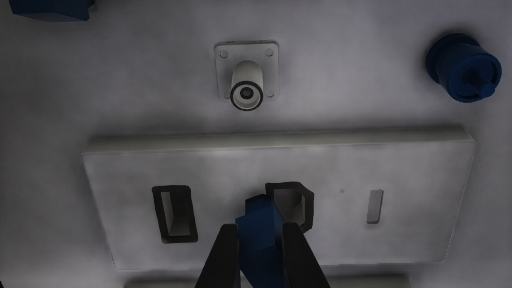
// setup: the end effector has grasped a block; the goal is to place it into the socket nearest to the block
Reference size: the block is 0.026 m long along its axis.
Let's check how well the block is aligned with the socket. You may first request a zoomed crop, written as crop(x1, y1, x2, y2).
crop(190, 140, 330, 280)
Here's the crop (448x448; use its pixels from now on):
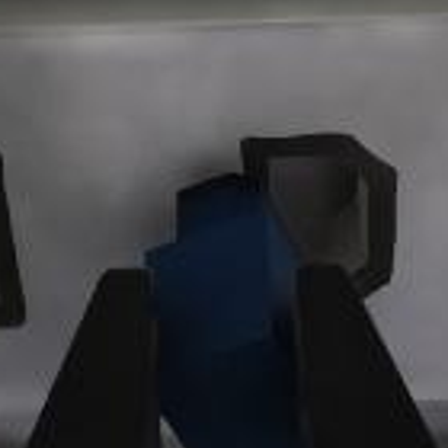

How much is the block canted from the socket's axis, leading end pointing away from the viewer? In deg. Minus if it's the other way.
0
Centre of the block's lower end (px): [248, 237]
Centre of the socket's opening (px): [318, 229]
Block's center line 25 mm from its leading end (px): [257, 431]
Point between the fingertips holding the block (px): [209, 294]
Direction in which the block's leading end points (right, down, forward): [-0.01, -0.52, 0.86]
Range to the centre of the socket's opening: 14.0 cm
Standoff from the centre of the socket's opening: 0.8 mm
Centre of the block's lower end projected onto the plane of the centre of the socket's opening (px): [248, 232]
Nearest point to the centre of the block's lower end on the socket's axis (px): [318, 234]
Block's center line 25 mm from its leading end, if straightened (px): [255, 432]
